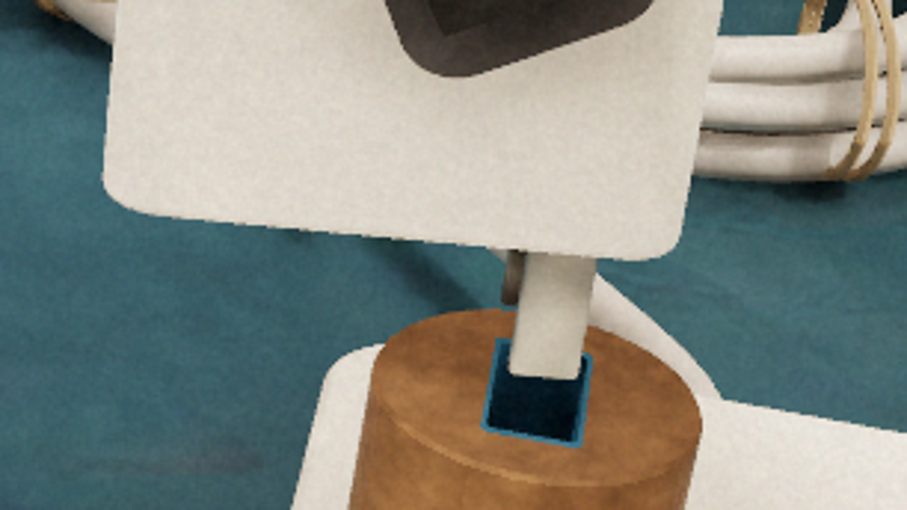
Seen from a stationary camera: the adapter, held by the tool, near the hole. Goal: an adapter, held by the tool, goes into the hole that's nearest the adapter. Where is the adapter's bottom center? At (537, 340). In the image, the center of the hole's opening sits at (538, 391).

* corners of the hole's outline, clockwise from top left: (500, 341), (588, 358), (577, 443), (485, 426)
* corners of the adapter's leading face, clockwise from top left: (499, 299), (566, 305), (577, 382), (507, 376)
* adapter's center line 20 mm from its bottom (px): (570, 143)
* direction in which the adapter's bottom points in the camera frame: [-0.10, 0.85, 0.52]
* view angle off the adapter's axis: 61 degrees
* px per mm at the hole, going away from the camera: 5.3
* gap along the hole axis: 7 mm
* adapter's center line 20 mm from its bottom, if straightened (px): (576, 144)
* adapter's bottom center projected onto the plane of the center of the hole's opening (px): (525, 401)
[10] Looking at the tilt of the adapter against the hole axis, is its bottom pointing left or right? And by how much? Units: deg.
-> 2 degrees right
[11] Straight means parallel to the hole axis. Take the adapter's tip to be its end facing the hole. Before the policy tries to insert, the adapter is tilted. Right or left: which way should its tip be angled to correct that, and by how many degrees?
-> Left, 2 degrees
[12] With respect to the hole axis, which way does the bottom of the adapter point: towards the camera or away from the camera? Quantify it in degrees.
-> 0 degrees
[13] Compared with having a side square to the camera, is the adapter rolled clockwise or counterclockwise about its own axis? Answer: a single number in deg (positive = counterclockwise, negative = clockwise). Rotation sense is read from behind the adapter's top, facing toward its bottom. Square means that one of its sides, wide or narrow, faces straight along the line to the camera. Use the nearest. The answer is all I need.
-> 8
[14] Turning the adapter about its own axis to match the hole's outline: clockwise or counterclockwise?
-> clockwise
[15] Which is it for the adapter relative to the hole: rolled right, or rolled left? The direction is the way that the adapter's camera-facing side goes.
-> right
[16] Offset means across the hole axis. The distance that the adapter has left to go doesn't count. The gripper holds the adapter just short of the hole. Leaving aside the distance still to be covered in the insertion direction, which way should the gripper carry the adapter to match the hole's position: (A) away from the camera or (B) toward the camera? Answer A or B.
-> A
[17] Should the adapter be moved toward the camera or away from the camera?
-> away from the camera
